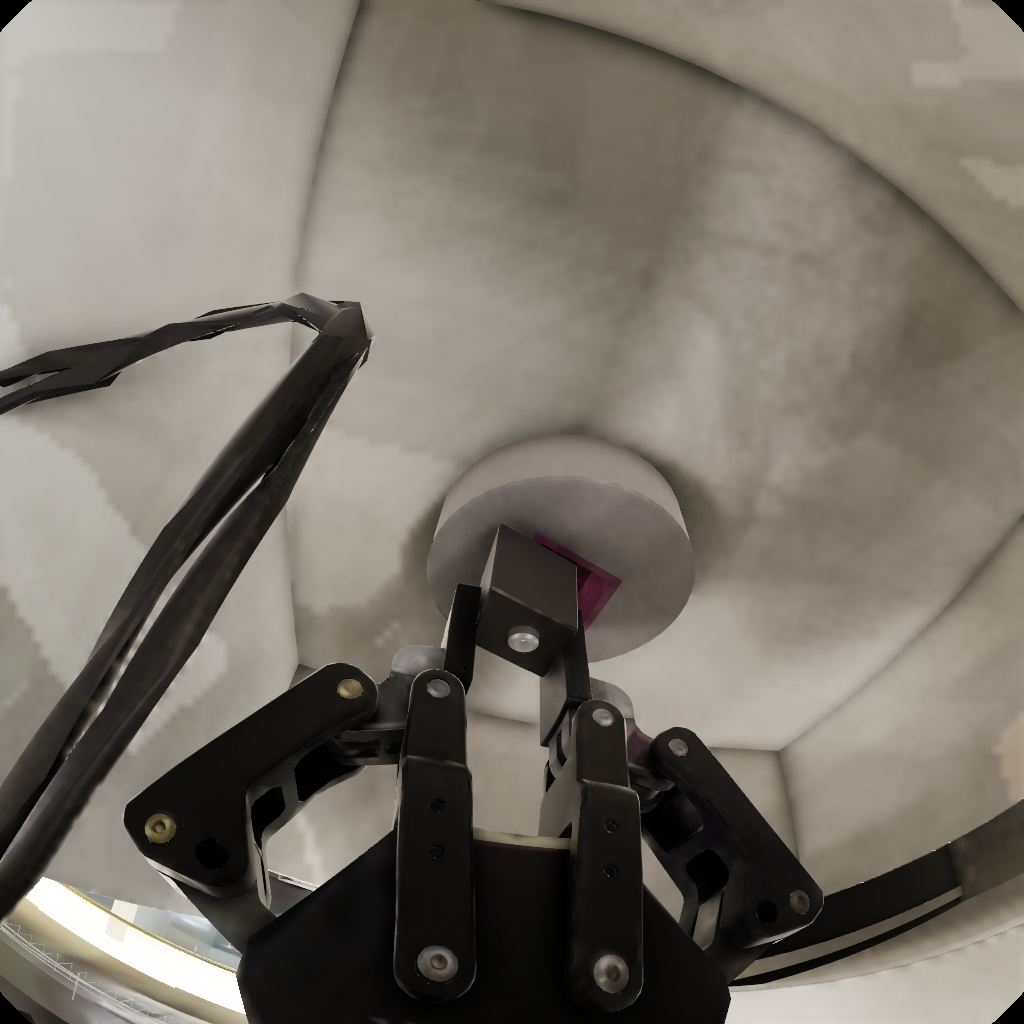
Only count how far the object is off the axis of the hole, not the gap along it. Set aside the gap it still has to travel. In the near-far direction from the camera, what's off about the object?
It's too near the camera.
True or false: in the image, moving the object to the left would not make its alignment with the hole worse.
False
